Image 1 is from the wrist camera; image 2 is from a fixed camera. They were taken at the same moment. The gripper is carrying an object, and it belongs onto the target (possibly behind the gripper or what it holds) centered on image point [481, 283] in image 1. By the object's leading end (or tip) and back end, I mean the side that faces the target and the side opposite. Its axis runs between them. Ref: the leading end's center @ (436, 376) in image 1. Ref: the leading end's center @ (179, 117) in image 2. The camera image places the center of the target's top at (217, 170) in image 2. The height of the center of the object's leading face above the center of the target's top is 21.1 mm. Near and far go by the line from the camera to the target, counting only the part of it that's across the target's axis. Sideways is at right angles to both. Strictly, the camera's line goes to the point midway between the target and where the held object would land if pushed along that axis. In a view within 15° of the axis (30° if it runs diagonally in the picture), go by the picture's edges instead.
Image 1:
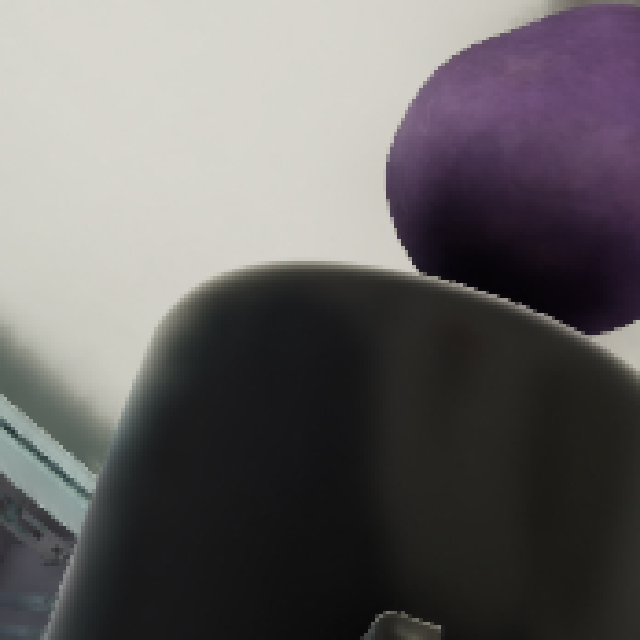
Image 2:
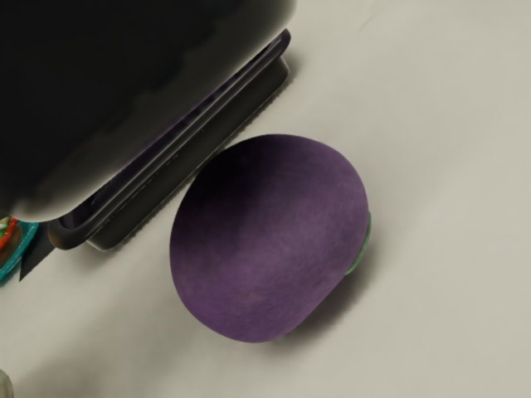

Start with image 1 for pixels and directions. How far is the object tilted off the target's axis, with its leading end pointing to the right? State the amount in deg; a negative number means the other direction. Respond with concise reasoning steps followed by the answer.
Leading end at (436, 376)
50 mm back along its center line: (363, 630)
If it were straight, that would be at (313, 596)
The difference has a component of 61.6 px to the right
At about 5.67 px/mm, that's 61.6 / 5.67 = 10.9 mm
Its back end leans asin(10.9 / 50) = 13° that way, so its leading end points to the left
Answer: -13
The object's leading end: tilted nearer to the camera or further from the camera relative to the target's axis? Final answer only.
nearer
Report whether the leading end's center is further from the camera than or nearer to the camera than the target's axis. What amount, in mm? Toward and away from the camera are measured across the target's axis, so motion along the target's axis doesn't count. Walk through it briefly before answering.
Image 1: leading end at (436, 376), target at (481, 283)
Image 2: leading end at (179, 117), target at (217, 170)
Let g be the gap along the axis, d the offset away from image 1's camera, and s the offset to the right in image 1
s ≈ 1.5 mm
In image 1 it looks 19.6 mm out along the axis: 0.81 g + 0.58 d = 19.6
In image 2 it looks 2.8 mm across the axis (right is positive): 0.86 d - 0.52 s = 2.8
Solving: g = 21.2 mm, d = 4.2 mm
Answer: further, 4.2 mm
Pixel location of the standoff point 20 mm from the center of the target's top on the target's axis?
(437, 358)
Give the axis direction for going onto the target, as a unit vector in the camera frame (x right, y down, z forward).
[0.39, -0.81, 0.44]
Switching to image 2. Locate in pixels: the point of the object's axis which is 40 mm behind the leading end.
(84, 7)
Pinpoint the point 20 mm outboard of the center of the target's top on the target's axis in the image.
(177, 128)
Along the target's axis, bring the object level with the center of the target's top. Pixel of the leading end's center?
(220, 162)
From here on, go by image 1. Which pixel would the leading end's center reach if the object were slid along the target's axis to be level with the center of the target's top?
(481, 297)
